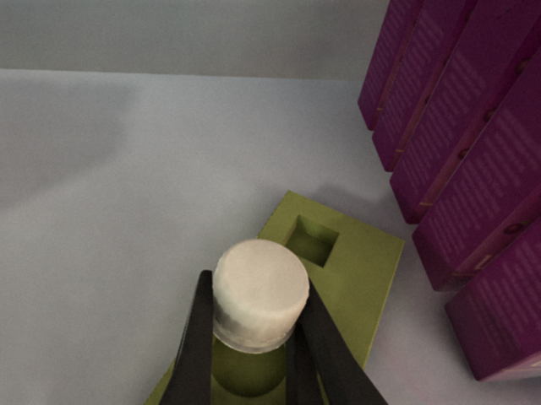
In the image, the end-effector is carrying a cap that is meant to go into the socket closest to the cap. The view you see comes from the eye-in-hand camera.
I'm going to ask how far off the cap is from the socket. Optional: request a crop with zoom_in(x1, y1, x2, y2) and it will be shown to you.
zoom_in(130, 185, 350, 405)
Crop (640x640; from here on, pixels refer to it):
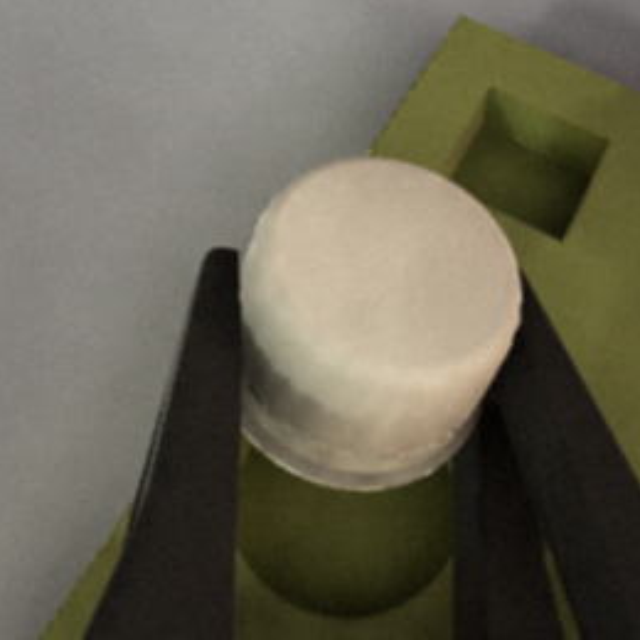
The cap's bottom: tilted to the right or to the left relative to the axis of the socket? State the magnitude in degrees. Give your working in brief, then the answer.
Bottom at (349,357)
20 mm back along its center line: (395,258)
If it were straight, that would be at (358,278)
The difference has a component of 33.9 px to the right
At about 9.51 px/mm, that's 33.9 / 9.51 = 3.6 mm
Its top leans asin(3.6 / 20) = 10° that way, so its bottom points to the left
Final answer: left, 10°
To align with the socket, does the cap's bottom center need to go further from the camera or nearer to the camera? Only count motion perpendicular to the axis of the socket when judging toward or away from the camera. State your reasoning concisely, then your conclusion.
Bottom at (349,357), socket at (348,482)
Gap along the axis ≈ 30.6 mm
Pushed straight in, it lands at (339,447)
Its miss has a component of 33.6 px further from the camera
Scale that way ≈ 7.3 px/mm
Offset = 33.6 / 7.3 = 4.6 mm
Final answer: nearer
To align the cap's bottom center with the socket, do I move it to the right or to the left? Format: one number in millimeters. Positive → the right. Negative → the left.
1.8
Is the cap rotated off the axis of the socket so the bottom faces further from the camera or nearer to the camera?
nearer
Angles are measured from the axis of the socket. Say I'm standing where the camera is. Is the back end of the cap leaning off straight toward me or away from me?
Away
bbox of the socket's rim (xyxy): [226, 366, 469, 617]
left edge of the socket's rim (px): (227,468)
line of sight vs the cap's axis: 34°
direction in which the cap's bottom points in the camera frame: [-0.28, 0.72, 0.64]
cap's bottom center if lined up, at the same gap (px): (360,397)
